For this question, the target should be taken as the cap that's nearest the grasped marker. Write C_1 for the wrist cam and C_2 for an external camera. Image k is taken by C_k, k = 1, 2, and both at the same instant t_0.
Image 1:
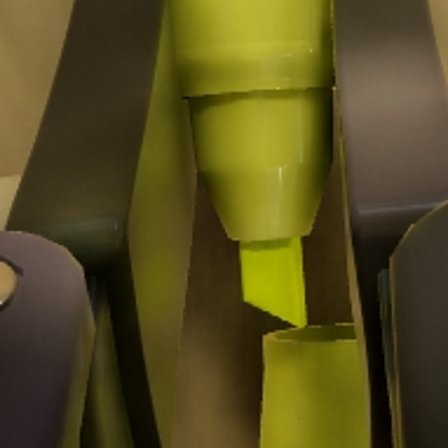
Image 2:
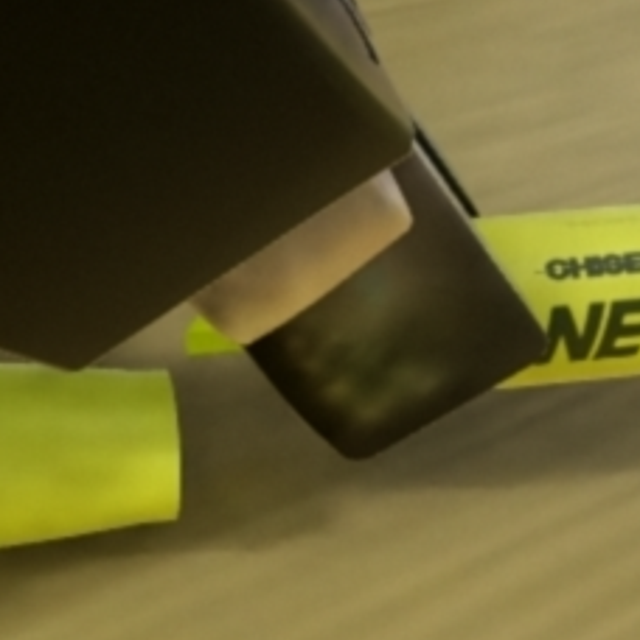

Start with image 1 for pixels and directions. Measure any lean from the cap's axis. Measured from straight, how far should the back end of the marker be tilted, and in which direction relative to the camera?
3°, away from the camera
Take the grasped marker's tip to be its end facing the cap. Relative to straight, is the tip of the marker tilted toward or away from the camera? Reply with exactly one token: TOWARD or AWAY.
AWAY
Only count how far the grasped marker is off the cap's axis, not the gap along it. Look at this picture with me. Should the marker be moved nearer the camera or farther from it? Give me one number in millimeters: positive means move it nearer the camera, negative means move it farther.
-9.6 mm
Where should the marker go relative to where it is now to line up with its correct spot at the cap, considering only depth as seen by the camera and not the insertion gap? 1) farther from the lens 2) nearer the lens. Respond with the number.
1
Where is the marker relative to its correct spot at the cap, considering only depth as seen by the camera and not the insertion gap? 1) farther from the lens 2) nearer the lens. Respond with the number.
2
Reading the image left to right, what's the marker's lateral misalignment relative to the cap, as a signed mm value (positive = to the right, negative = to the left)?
-4.9 mm
